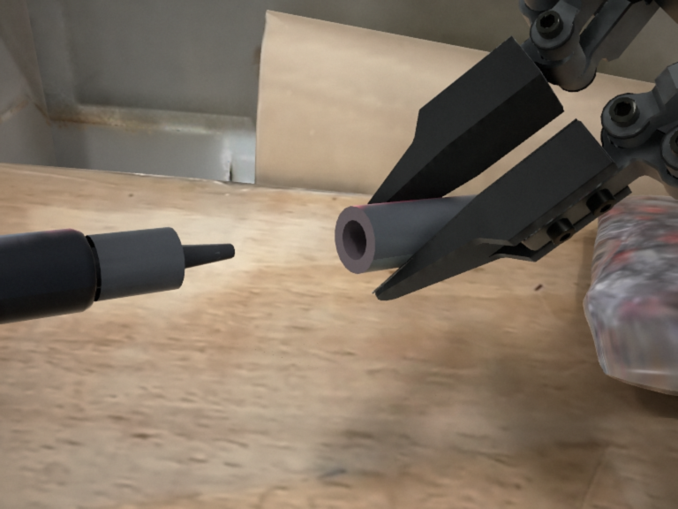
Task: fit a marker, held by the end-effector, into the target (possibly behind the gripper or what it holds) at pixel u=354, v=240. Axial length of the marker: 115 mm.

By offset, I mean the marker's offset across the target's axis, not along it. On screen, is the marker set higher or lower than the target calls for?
higher
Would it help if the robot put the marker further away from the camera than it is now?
Yes
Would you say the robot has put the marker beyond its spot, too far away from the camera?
No
